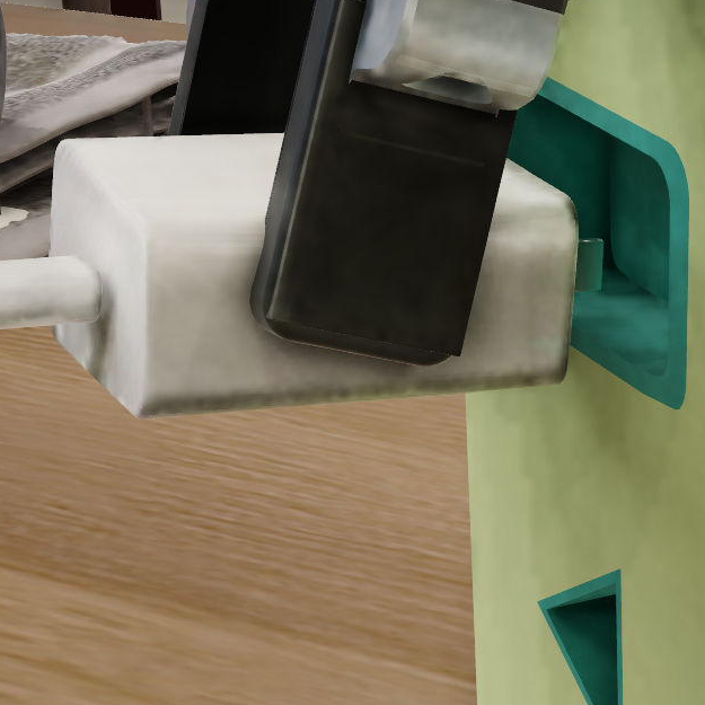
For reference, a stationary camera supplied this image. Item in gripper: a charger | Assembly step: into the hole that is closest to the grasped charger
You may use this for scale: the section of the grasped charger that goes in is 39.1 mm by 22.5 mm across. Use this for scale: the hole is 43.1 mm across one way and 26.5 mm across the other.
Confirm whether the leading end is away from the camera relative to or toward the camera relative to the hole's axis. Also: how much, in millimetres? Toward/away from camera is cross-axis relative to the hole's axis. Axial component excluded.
Away, 0.4 mm
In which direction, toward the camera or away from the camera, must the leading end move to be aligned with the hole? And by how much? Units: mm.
Toward, 0.4 mm
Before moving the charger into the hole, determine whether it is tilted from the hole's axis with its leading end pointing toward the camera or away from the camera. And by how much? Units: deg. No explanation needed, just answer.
0°
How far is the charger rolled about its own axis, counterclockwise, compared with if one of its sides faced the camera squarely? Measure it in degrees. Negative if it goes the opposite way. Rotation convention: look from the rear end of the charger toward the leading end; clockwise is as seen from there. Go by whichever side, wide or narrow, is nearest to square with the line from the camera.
-15
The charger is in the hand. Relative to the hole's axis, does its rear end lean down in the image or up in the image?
Up
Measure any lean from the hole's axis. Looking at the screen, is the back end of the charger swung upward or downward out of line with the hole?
upward
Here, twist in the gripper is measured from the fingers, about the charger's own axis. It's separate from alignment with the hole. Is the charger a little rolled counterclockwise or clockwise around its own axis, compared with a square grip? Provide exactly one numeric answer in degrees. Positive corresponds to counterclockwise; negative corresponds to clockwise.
-7
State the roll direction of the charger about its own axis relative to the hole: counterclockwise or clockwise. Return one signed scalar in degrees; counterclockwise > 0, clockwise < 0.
+1
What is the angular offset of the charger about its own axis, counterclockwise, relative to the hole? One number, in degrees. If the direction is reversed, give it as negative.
+1
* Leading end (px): [579, 250]
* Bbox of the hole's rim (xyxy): [503, 76, 670, 389]
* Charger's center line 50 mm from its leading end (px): [154, 273]
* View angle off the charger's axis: 66°
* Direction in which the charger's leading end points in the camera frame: [0.89, -0.08, 0.44]
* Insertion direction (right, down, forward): [0.88, -0.17, 0.45]
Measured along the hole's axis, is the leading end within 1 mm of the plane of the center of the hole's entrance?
Yes
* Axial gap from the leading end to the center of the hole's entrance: 0.9 mm
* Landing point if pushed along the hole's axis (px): [585, 249]
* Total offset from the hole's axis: 2.5 mm
